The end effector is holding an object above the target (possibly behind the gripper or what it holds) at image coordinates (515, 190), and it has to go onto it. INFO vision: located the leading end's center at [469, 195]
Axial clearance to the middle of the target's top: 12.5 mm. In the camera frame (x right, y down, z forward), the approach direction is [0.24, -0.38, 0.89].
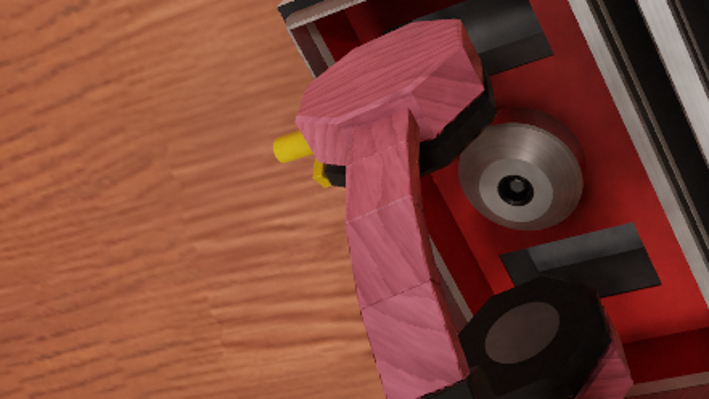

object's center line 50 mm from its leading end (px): [476, 307]
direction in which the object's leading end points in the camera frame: [-0.01, -0.31, 0.95]
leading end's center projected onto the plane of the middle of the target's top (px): [478, 171]
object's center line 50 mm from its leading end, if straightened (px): [422, 318]

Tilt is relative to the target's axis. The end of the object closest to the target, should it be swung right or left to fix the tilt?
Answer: It should be swung right.

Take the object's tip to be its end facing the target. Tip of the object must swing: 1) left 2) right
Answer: 2

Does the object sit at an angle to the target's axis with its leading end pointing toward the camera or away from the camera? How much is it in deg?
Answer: away, 9°

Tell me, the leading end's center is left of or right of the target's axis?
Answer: left

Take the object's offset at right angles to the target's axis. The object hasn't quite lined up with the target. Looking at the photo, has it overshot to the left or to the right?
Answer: It has overshot to the left.

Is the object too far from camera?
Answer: No

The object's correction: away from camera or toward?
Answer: Away from the camera.

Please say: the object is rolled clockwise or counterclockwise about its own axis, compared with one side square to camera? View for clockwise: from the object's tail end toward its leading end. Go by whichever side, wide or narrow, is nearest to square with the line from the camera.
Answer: counterclockwise
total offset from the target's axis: 12 mm
